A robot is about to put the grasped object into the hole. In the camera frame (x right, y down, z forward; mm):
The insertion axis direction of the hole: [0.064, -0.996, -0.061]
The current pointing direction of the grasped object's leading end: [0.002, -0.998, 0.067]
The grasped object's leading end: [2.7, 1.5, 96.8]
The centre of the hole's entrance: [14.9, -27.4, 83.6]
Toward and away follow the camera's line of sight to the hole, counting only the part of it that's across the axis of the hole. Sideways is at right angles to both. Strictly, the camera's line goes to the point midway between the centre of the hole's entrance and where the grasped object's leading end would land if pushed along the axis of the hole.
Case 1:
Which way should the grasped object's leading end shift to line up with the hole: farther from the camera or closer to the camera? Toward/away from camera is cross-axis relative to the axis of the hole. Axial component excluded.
closer

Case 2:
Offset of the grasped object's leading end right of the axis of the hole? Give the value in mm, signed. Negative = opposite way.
-11

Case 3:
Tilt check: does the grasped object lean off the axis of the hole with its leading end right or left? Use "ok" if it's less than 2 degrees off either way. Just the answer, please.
left

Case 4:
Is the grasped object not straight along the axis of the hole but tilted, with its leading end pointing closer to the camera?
no
